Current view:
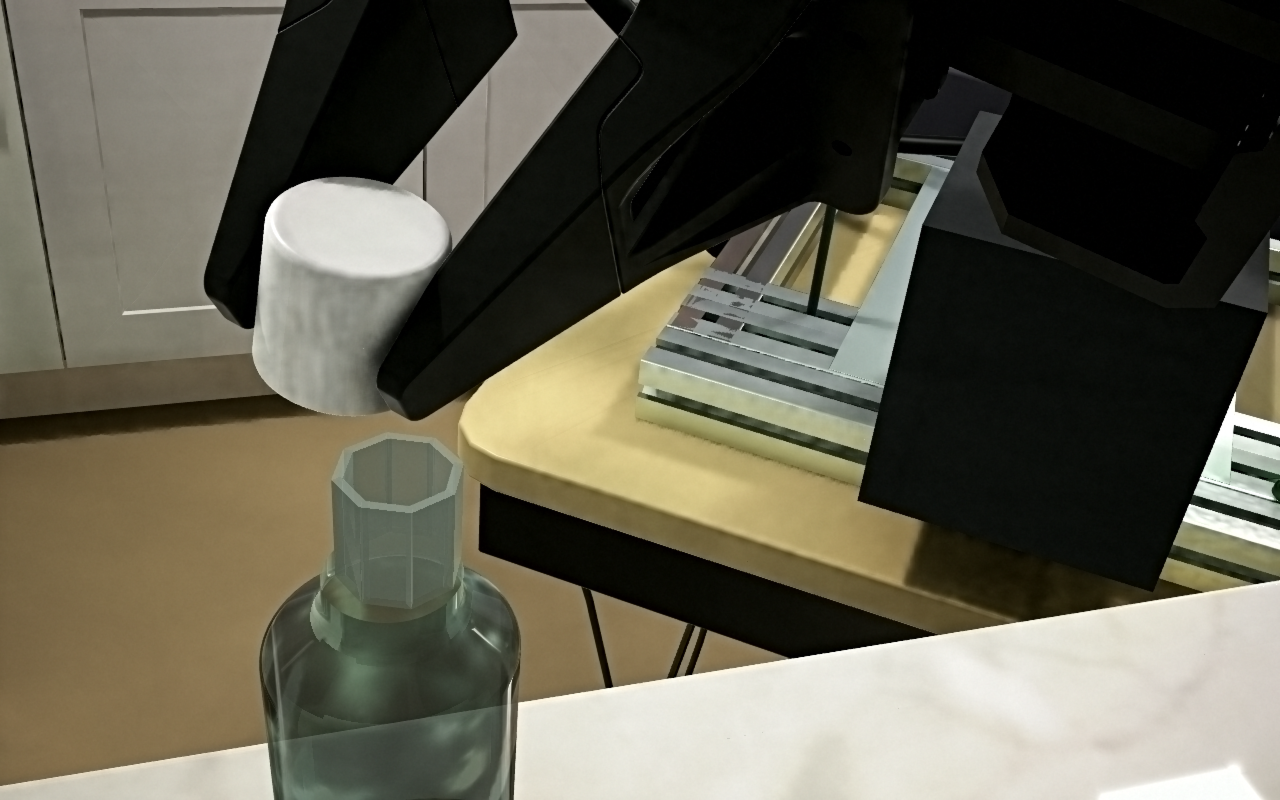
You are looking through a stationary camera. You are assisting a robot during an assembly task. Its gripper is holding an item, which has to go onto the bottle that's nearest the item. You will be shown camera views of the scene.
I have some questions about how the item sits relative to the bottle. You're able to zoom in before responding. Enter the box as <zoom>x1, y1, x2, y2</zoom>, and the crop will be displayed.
<zoom>220, 130, 700, 610</zoom>
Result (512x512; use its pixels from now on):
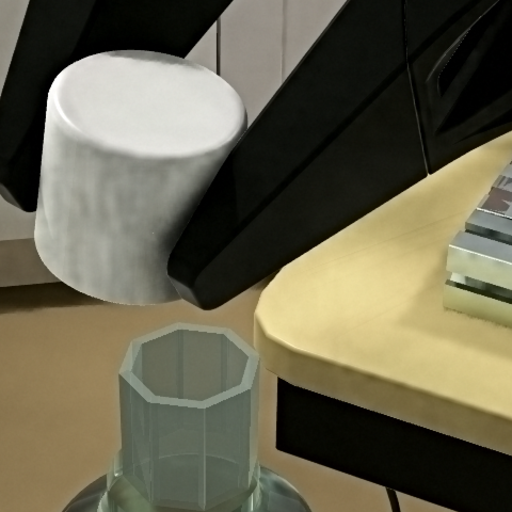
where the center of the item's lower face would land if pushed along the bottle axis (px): (135, 352)
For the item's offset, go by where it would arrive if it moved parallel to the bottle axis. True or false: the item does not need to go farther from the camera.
True
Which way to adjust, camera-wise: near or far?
Near.
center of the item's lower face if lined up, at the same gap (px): (189, 255)
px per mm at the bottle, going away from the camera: 4.8
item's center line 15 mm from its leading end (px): (144, 144)
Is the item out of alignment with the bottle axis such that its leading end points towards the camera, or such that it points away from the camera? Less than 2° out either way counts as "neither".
away
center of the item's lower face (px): (131, 243)
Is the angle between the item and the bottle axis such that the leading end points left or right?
left
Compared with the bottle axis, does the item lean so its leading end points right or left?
left
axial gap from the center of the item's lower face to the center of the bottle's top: 1.67 cm
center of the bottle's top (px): (190, 363)
